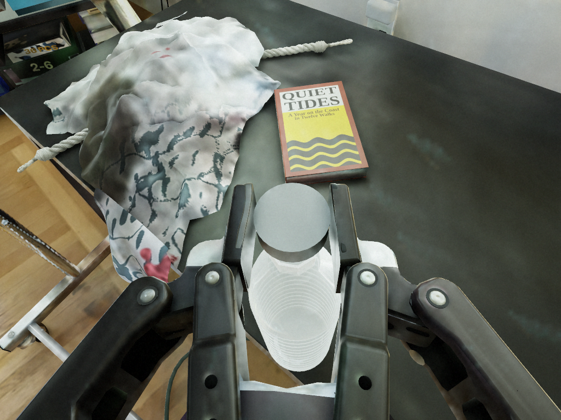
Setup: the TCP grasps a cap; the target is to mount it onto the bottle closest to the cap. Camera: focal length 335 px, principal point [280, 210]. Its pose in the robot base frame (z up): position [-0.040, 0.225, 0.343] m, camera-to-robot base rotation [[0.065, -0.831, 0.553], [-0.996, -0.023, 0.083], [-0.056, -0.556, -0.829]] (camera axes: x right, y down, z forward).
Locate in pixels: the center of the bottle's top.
[293, 245]
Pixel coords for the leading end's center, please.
[292, 228]
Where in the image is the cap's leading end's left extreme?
[256, 230]
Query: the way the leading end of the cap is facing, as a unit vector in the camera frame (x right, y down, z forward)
[0.05, 0.46, 0.89]
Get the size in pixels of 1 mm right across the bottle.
2.1
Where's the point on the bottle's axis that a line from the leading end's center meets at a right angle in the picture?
[291, 217]
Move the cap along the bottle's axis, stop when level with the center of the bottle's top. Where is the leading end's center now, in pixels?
[293, 255]
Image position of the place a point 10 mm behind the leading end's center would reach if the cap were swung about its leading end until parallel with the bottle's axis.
[291, 215]
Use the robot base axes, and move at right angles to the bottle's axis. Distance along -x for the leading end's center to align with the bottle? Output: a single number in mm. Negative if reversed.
-6
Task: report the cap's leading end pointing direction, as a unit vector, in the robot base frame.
[0.11, 0.01, -0.99]
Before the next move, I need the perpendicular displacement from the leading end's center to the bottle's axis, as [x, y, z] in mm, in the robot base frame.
[5.6, 0.5, 0.0]
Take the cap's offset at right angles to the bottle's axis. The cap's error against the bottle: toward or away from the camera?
Toward
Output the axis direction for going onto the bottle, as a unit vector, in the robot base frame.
[0.00, 0.00, -1.00]
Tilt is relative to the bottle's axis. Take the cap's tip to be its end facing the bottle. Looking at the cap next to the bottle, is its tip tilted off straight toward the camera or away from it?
Its tip is tilted off away from the camera.
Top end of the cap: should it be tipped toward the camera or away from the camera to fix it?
away
